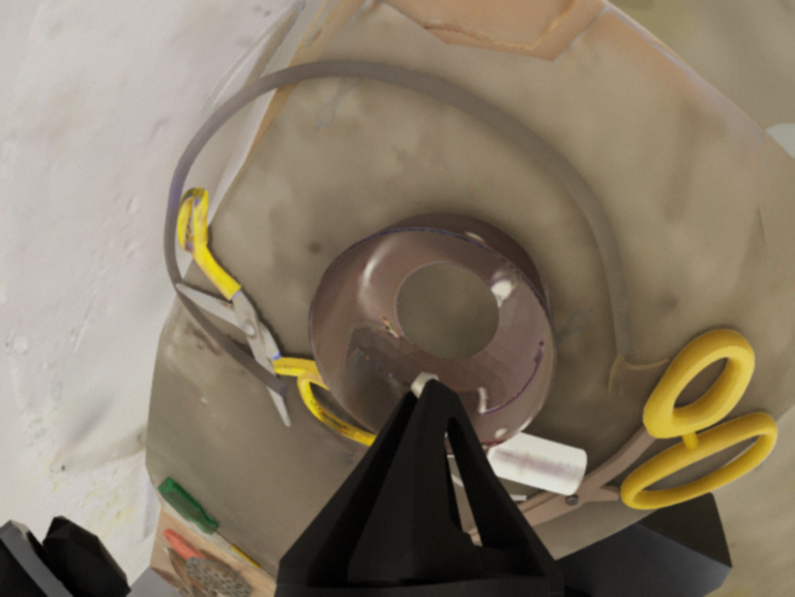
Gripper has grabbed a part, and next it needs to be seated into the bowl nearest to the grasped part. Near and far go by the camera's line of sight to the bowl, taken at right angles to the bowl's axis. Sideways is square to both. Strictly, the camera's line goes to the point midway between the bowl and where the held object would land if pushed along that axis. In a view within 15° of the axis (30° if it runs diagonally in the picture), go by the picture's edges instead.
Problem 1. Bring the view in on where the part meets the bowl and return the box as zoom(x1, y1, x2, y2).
zoom(230, 127, 700, 597)
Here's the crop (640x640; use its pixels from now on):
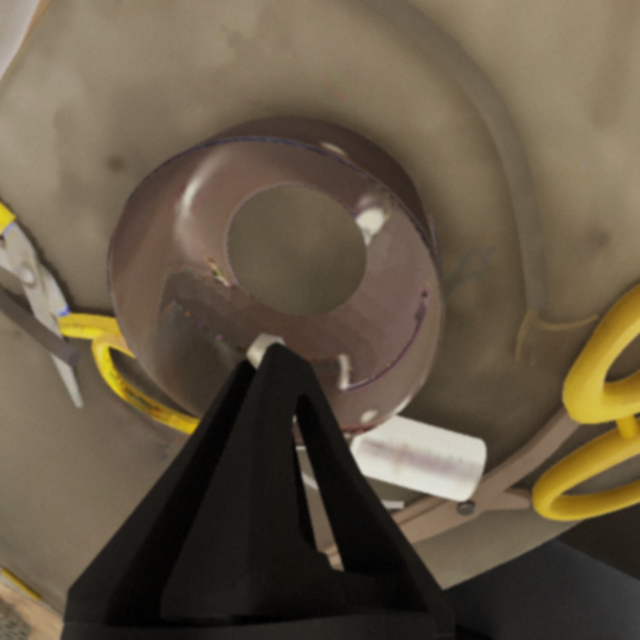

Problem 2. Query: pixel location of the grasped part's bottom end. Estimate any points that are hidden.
(270, 348)

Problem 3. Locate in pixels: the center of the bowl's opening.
(262, 316)

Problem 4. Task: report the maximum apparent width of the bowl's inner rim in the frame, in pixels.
343

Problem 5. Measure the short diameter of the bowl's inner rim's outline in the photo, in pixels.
289

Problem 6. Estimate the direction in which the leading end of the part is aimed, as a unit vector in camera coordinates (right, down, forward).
[0.34, -0.36, 0.87]

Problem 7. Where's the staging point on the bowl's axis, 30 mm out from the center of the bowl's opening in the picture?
(228, 377)

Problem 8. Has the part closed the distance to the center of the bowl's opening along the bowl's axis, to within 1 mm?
no

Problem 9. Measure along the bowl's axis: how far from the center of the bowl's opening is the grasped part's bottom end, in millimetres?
12.1 mm

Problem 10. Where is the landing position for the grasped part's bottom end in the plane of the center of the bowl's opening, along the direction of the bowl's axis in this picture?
(281, 326)

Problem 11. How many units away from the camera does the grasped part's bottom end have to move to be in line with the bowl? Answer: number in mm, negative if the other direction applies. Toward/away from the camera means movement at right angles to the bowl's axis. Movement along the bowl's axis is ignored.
0.0

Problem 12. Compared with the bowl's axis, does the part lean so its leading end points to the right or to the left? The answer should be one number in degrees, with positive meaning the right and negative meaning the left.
0

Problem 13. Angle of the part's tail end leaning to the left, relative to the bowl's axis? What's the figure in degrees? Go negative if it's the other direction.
0

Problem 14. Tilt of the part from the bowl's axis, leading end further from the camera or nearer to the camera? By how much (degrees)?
0 deg

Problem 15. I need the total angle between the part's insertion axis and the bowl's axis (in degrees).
1
